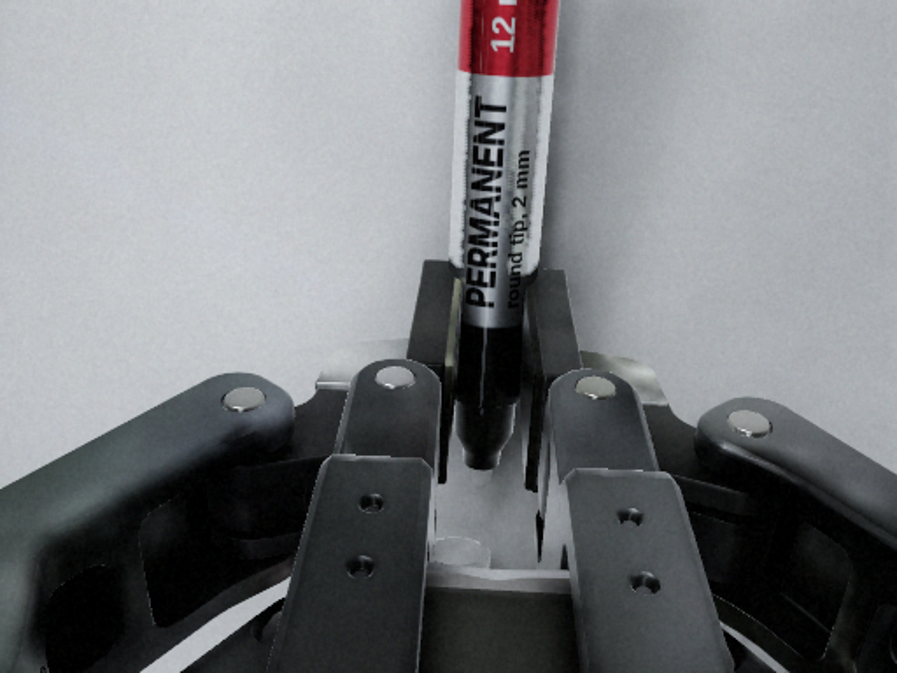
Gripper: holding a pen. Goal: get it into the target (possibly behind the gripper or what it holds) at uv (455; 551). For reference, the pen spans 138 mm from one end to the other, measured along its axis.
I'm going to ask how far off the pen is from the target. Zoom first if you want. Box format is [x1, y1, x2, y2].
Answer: [320, 300, 660, 640]
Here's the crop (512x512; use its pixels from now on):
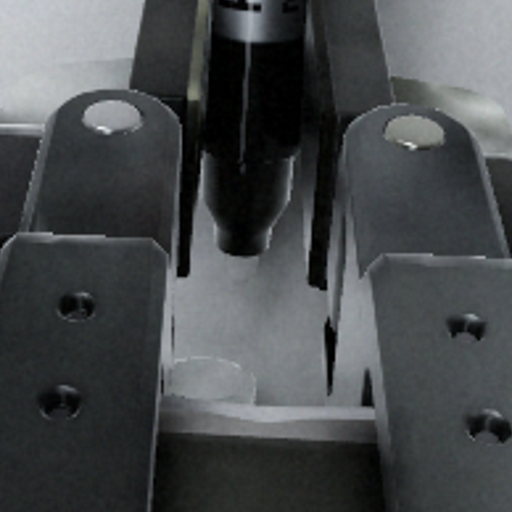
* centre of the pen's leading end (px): (239, 283)
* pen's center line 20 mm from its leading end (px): (248, 143)
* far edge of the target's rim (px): (204, 358)
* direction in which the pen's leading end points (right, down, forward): [-0.04, 0.92, 0.40]
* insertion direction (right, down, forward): [-0.02, 0.98, 0.22]
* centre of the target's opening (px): (203, 378)
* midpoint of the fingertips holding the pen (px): (254, 24)
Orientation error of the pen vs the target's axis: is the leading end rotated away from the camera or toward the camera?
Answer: away
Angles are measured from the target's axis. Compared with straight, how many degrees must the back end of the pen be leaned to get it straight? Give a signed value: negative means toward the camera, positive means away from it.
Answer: +11°
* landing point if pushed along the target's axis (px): (236, 380)
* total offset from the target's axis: 4.2 mm
